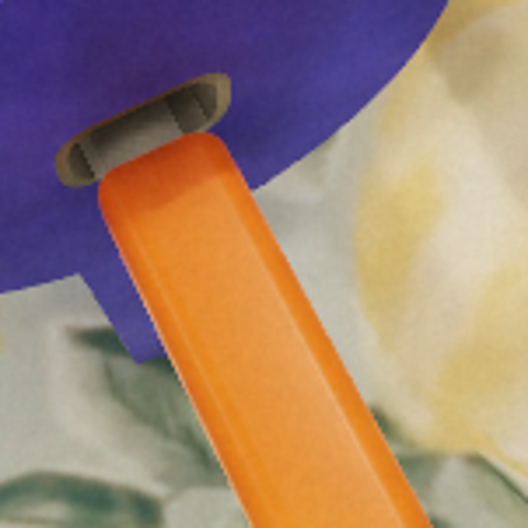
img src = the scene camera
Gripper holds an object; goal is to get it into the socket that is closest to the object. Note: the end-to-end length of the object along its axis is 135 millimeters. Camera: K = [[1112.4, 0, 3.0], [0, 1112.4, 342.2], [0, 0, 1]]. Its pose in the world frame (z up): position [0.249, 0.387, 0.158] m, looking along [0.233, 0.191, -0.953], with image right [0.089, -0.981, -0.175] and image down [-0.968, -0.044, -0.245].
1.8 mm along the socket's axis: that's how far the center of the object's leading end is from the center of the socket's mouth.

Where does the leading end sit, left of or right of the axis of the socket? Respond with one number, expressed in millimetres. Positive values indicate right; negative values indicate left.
-0.3
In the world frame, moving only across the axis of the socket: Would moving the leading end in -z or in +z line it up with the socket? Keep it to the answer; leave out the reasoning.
+z
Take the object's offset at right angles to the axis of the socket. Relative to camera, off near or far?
Far
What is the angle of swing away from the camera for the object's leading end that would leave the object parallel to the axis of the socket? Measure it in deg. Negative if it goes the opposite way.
-4.7
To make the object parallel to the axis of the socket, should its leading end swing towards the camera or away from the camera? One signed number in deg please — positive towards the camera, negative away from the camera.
4.7
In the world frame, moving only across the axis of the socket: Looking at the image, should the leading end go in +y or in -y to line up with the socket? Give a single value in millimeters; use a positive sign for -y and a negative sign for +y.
0.1
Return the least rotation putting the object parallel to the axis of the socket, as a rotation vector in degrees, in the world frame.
[2, -4, 0]
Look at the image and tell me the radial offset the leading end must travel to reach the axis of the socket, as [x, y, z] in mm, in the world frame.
[0.1, -0.1, 1.5]
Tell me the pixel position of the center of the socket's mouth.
[143, 132]
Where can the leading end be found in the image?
[152, 159]
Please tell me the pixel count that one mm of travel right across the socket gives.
12.7
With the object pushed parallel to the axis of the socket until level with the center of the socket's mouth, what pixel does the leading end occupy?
[142, 141]
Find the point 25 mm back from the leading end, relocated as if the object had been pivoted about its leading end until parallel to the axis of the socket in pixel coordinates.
[292, 438]
